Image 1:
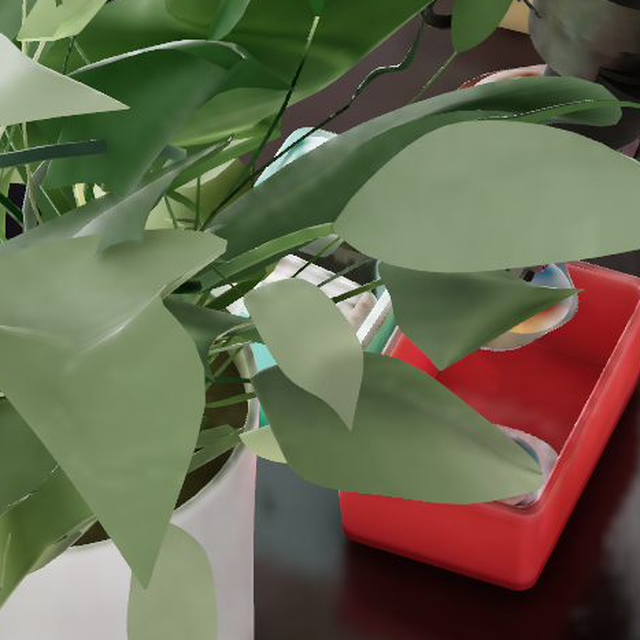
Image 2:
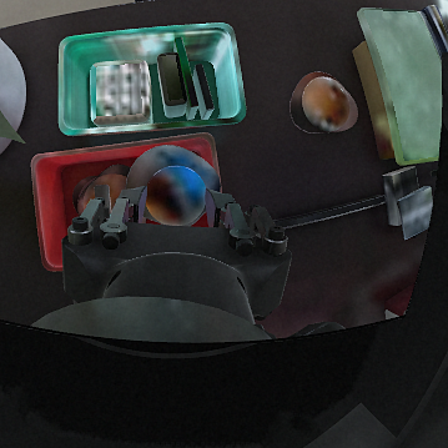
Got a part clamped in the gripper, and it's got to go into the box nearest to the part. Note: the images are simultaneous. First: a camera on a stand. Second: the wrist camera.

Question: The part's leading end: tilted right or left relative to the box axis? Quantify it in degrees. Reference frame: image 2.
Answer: 1.2° right
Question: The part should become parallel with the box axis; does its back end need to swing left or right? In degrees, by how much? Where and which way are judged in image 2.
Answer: 1.2° right
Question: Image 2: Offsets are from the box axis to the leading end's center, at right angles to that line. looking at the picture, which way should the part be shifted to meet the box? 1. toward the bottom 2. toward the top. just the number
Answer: 1
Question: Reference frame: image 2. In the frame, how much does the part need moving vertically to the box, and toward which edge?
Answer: 15 mm, toward the bottom edge
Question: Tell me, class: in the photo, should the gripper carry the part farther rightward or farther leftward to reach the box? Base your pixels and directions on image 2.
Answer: It should carry it farther leftward.
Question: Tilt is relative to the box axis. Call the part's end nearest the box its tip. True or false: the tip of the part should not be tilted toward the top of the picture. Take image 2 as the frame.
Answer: True
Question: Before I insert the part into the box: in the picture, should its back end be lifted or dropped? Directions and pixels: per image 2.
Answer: Lifted
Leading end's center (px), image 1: (503, 290)
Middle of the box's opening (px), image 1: (493, 366)
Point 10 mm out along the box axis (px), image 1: (493, 350)
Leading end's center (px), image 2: (173, 186)
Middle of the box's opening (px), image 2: (125, 205)
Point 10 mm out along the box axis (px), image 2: (123, 206)
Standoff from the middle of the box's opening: 7 mm
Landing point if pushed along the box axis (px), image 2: (173, 186)
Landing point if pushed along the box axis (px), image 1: (503, 301)
